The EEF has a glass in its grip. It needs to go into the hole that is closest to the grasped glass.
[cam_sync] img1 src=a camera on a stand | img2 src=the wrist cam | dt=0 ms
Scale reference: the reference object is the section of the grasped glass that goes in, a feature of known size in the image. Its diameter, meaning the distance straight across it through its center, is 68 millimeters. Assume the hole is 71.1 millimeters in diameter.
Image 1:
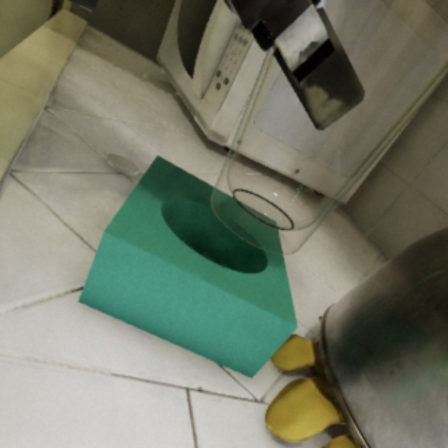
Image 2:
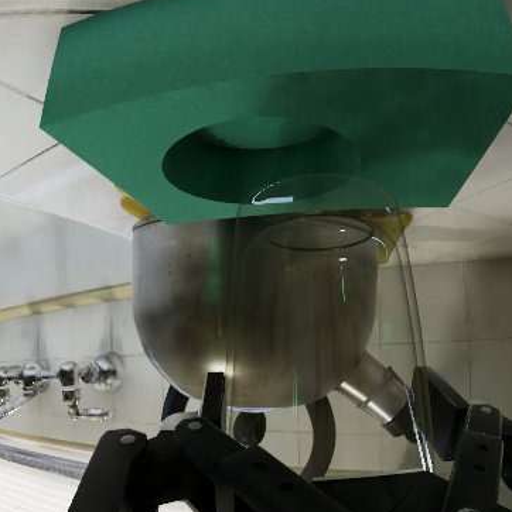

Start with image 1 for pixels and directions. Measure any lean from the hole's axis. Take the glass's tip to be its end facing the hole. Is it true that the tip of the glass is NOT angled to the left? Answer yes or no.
yes

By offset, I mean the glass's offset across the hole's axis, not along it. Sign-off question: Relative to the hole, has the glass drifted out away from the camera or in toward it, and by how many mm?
Out away from the camera, 22 mm

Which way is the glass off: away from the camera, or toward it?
away

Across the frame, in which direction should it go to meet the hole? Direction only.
left

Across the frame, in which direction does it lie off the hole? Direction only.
right
